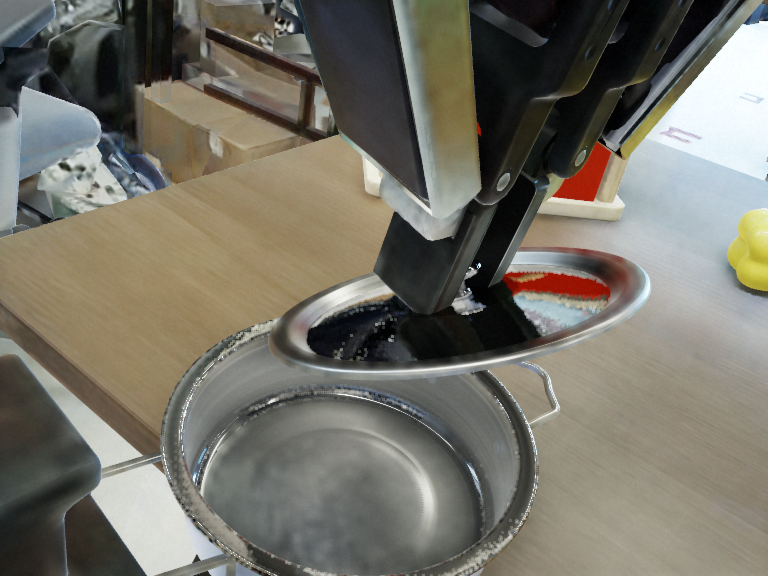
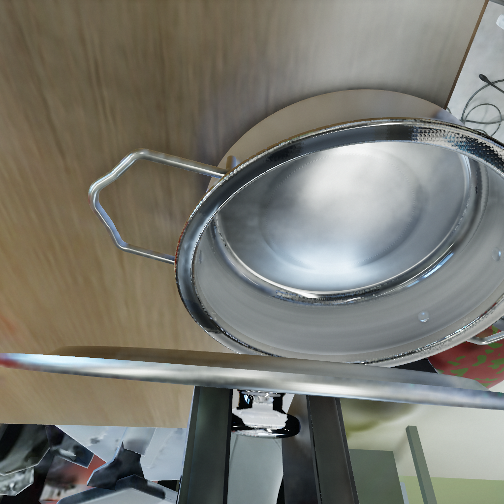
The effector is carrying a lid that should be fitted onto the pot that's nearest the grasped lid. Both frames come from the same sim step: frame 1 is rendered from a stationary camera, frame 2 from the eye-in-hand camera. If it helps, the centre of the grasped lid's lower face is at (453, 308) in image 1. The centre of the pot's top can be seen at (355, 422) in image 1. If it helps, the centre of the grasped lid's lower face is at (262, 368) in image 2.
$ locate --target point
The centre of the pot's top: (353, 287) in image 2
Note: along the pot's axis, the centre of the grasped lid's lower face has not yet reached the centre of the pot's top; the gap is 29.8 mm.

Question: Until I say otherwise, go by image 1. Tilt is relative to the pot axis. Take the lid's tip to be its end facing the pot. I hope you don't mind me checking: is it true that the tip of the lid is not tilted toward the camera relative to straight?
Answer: No
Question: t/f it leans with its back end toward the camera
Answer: false
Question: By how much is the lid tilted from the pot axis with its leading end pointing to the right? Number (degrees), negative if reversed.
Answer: +22
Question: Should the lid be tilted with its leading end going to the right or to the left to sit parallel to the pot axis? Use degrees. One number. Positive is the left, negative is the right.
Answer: +22
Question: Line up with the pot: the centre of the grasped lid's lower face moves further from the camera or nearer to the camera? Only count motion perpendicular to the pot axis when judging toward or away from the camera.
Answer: Nearer
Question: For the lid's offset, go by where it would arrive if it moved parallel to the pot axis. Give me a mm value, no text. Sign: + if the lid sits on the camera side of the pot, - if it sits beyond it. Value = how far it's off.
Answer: -19
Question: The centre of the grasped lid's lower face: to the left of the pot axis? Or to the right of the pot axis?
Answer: Right
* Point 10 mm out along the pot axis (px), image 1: (360, 394)
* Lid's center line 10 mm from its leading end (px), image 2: (259, 418)
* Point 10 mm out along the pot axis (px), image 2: (359, 316)
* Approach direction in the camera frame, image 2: [0.02, -0.71, 0.70]
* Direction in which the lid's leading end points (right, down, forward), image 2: [0.08, -0.95, 0.31]
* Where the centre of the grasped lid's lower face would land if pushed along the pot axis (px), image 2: (262, 265)
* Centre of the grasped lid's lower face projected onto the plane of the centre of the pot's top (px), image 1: (432, 391)
